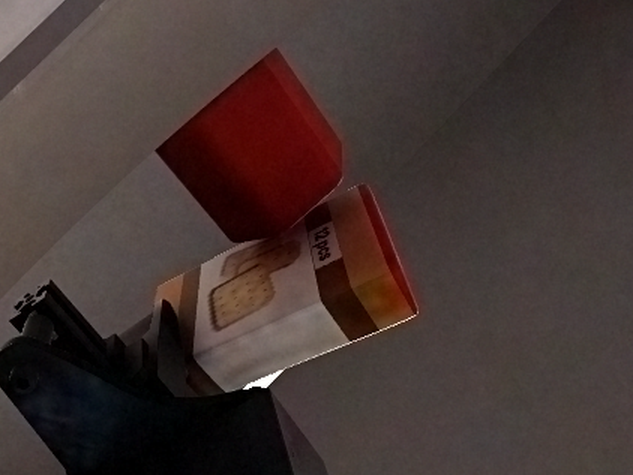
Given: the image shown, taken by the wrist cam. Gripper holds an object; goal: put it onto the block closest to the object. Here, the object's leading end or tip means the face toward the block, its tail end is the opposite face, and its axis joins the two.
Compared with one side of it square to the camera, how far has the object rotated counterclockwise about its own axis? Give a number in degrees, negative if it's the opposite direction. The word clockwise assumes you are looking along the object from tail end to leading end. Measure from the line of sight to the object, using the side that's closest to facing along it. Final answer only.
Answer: 18
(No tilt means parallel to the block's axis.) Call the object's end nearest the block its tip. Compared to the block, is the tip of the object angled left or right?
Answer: Right.
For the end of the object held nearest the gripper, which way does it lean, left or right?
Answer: left
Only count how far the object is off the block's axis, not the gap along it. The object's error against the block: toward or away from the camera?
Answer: Toward
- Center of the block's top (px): (287, 195)
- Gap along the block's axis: 5.2 mm
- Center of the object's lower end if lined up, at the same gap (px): (297, 207)
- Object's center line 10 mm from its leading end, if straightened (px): (271, 301)
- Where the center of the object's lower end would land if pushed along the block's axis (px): (241, 265)
